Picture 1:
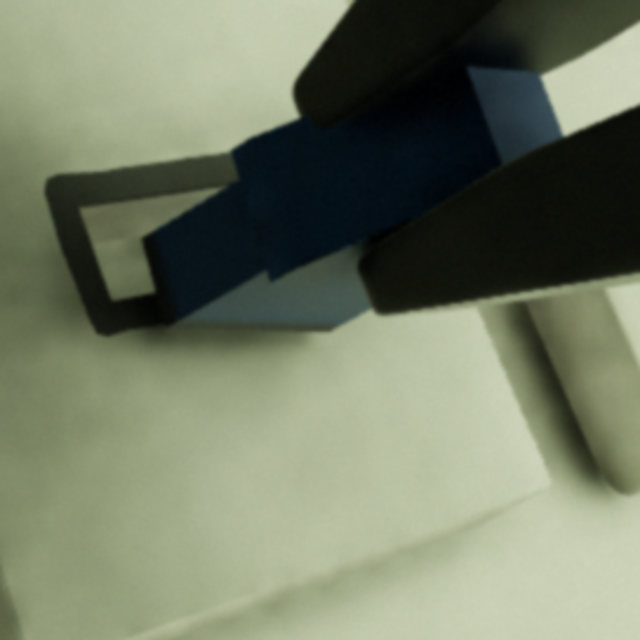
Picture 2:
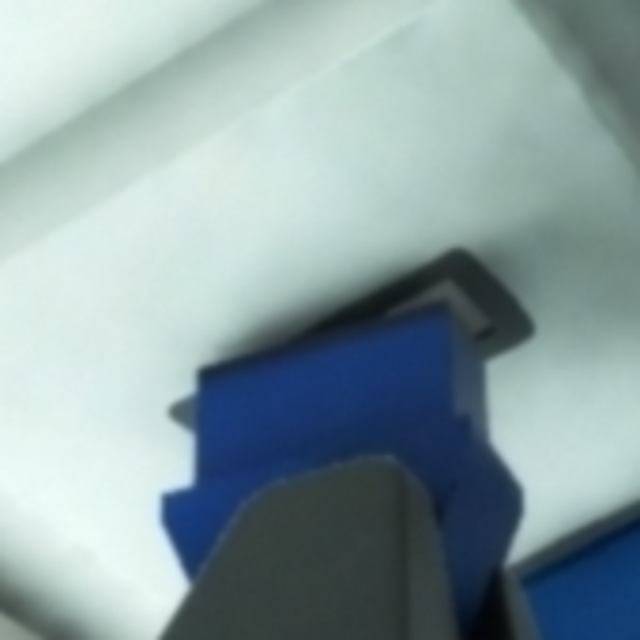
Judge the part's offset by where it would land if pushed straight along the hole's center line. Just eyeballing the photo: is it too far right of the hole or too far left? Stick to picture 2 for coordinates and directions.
It's too far left.

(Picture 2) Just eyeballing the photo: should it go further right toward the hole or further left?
It should go further right.

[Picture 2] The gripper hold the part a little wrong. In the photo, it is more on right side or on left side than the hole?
Left side

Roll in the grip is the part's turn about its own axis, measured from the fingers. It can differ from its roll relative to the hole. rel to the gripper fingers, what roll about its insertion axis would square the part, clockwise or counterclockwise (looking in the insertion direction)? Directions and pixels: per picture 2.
counterclockwise

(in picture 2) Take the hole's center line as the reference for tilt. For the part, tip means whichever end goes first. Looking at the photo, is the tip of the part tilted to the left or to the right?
To the right.

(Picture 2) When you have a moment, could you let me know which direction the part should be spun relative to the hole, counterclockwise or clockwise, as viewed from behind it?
Counterclockwise

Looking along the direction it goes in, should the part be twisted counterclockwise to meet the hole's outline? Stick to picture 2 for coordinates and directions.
Yes.

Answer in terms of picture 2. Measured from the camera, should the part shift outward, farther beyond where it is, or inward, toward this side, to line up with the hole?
Outward

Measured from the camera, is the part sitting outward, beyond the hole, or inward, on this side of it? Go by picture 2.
Inward

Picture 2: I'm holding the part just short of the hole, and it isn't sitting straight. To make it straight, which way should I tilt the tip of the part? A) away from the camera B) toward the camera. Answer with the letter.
A
